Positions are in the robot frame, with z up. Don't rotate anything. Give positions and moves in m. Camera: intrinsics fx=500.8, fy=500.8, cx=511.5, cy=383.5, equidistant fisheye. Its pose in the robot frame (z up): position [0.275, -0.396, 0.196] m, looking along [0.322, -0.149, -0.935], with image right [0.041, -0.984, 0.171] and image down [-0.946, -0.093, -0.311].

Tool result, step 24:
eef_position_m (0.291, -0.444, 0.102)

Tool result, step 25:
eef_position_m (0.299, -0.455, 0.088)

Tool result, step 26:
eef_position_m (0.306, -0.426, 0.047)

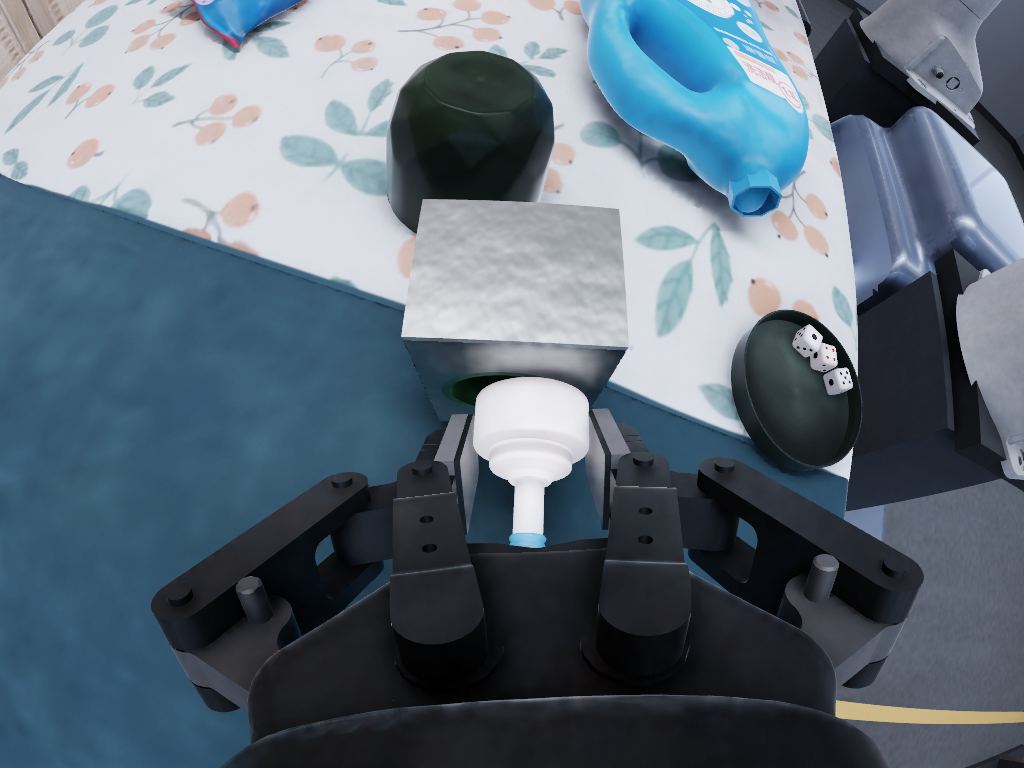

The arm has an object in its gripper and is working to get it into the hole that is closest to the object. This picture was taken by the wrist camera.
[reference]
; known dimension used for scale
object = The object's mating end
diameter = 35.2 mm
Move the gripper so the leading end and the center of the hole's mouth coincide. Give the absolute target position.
(0.311, -0.419, 0.040)

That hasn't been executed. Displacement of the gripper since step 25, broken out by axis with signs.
(0.007, 0.029, -0.041)

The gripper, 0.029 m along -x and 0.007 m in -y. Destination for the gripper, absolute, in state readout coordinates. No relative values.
(0.277, -0.433, 0.047)
